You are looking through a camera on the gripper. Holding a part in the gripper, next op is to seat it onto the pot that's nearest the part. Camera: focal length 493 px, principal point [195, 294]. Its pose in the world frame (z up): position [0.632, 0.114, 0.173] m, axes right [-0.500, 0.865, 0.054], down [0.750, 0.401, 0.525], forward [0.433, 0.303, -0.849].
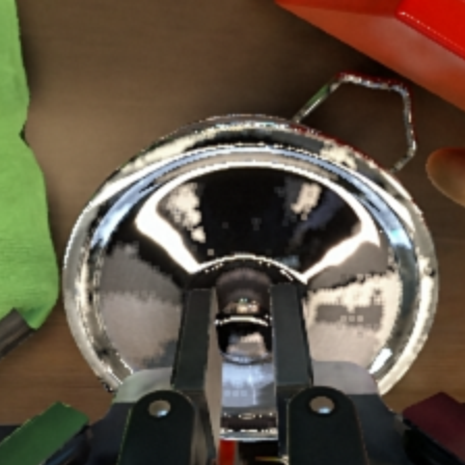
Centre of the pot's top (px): [237, 270]
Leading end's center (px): [243, 308]
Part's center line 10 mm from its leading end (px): [244, 330]
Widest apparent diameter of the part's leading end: 373 px
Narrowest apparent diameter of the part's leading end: 314 px
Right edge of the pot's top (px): [387, 231]
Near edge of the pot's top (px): [198, 120]
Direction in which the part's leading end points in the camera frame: [0.08, -0.53, 0.84]
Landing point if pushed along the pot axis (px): [230, 255]
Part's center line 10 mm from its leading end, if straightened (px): [249, 330]
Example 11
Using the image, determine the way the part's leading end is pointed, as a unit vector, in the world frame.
[-0.07, 0.11, -0.99]
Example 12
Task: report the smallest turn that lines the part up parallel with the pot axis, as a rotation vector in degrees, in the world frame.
[-6, -4, 0]
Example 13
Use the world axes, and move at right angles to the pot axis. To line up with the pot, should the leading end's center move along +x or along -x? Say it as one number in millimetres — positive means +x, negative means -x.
+3.7
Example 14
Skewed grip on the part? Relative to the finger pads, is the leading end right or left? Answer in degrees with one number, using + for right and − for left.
-1
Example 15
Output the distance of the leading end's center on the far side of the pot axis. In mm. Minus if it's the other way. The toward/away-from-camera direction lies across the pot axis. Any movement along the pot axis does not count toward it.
-6.1
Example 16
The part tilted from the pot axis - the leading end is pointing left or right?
Right
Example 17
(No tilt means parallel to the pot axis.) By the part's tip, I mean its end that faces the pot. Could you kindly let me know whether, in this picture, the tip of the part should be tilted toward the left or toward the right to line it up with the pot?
The tip should be tilted toward the left.
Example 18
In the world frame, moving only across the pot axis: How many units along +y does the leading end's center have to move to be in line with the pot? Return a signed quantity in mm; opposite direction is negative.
+4.9
